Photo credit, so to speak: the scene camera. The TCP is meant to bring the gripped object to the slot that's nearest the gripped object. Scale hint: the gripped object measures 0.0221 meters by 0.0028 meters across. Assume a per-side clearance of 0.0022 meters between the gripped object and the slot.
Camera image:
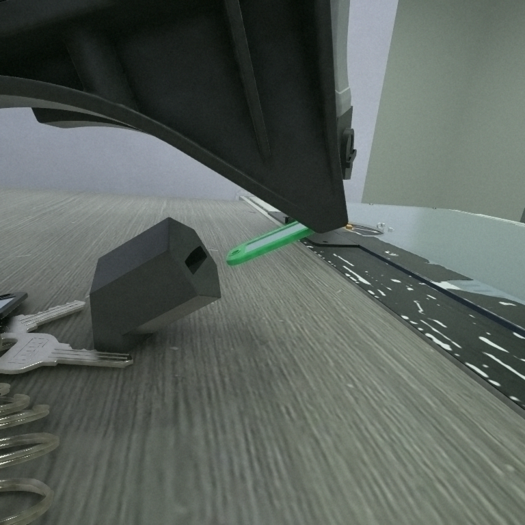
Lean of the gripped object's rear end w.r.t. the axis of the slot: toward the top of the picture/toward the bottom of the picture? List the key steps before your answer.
Leading end at [227, 258]
30 mm back along its center line: [293, 231]
If it were straight, that would be at [290, 224]
The difference has a component of 7.0 px toward the bottom of the picture
At about 2.45 px/mm, that's 7.0 / 2.45 = 2.9 mm
Its rear end leans asin(2.9 / 30) = 6° that way, so its leading end points toward the top of the picture
So: down

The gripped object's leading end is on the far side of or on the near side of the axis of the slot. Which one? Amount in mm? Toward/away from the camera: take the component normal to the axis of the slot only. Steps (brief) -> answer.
Leading end at [227, 258], slot at [196, 258]
Gap along the axis ≈ 13.1 mm
Pushed straight in, it lands at [201, 272]
Its miss has a component of 2.6 px to the near side
Scale that way ≈ 0.86 px/mm
Offset = 2.6 / 0.86 = 3.0 mm
So: 3.0 mm to the near side

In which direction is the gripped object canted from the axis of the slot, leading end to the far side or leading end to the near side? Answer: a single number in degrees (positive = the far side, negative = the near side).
-5

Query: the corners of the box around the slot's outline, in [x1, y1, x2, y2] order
[185, 245, 206, 274]

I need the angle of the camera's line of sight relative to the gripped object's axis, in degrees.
78

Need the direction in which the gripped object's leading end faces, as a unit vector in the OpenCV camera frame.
[-0.92, 0.38, 0.10]

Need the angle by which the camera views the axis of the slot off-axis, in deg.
69

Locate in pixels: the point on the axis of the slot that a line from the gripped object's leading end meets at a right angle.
[221, 244]
